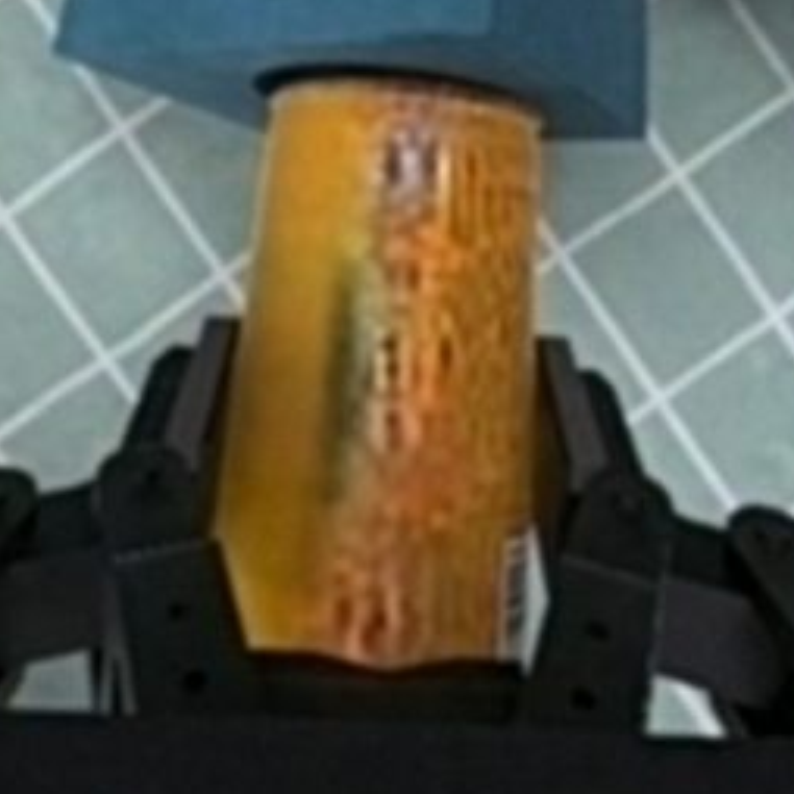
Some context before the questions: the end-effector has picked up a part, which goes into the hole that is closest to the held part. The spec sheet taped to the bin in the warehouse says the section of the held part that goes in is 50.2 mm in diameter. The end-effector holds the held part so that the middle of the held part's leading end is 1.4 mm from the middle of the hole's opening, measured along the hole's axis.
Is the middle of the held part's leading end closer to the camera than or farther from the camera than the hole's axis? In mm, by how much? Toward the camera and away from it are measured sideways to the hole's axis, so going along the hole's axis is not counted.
Unclear from this view: probably between 8.0 mm closer and 4.0 mm farther. A closer look or another angle would help.
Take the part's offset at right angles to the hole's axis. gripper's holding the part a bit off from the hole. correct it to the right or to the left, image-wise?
to the left
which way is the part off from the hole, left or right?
right
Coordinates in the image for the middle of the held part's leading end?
(406, 109)
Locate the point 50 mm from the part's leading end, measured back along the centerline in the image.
(381, 414)
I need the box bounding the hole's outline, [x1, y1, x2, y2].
[252, 62, 530, 130]
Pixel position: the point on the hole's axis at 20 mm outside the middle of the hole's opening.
(378, 212)
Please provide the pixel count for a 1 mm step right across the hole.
5.4
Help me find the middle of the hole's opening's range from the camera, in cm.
20.5 cm
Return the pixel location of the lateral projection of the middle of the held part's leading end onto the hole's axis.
(389, 107)
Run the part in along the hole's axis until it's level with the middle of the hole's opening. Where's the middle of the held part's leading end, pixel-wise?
(407, 101)
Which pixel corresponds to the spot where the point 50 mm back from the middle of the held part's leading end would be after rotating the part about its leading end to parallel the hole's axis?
(375, 414)
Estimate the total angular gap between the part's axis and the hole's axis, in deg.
1.5°
